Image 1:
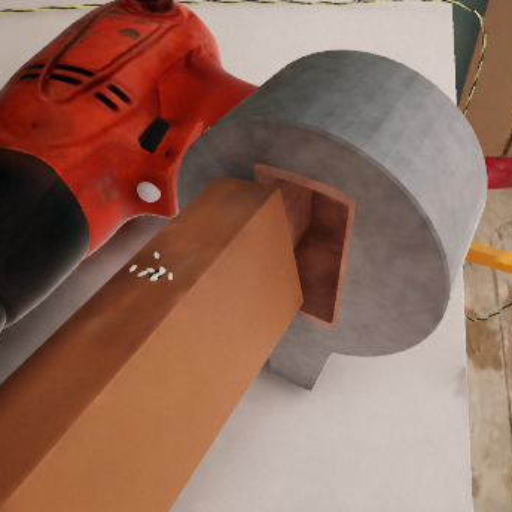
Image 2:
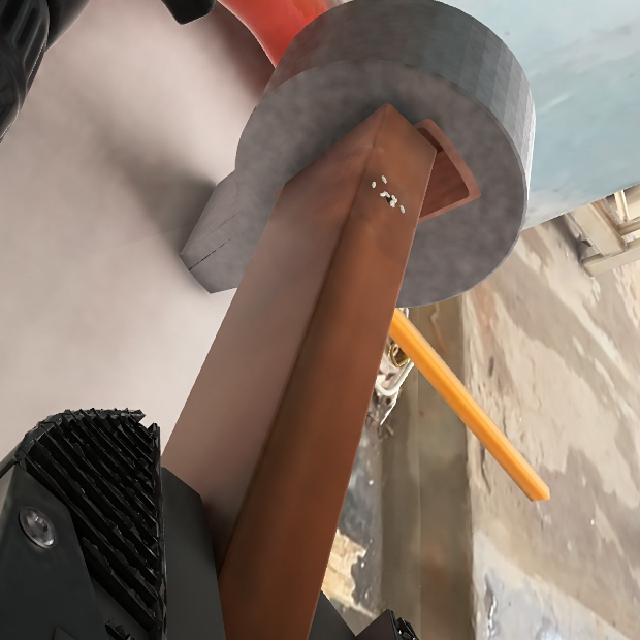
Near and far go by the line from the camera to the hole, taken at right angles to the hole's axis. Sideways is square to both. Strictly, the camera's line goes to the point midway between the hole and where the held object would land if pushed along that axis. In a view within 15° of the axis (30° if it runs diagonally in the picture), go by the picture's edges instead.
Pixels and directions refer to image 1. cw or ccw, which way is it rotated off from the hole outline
ccw

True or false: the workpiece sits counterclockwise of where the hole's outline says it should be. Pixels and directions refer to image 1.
True.

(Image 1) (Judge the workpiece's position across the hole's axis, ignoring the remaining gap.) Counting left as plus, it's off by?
9.2 mm

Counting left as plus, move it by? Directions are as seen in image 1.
-9.2 mm
